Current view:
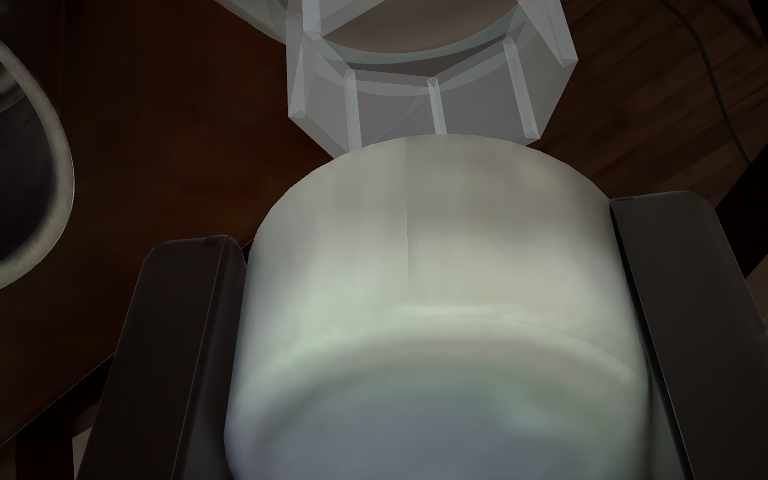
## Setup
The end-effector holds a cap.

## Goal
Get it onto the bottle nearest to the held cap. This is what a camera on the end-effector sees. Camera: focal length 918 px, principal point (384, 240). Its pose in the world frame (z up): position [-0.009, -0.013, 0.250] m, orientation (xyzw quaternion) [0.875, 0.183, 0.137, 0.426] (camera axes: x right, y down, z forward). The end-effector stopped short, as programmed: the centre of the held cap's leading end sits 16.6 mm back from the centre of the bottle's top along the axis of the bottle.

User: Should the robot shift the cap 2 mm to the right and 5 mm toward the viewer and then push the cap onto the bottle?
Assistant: No. Tilt the cap's rear end 4° to the right and 11° away from the viewer, pivoting on its leading end. Then make that move, and guide it straight on.
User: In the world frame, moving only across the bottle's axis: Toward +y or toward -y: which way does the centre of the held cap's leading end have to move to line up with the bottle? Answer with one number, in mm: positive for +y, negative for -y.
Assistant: +5
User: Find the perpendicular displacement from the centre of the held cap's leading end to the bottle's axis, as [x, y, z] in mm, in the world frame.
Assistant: [-1.5, 5.1, 0.0]
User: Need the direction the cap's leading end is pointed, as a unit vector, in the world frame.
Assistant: [0.17, -0.13, -0.98]
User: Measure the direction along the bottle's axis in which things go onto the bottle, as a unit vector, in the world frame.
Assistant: [0.00, 0.00, -1.00]
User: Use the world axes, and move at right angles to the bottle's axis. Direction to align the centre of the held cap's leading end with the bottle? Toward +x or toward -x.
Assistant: -x
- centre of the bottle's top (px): (429, 89)
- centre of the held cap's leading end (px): (439, 288)
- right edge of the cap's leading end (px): (635, 268)
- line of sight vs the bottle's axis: 44°
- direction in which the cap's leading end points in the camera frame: [0.01, -0.67, 0.74]
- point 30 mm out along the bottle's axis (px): (482, 413)
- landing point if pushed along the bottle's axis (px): (417, 133)
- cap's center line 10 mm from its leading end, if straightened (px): (456, 403)
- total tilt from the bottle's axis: 12°
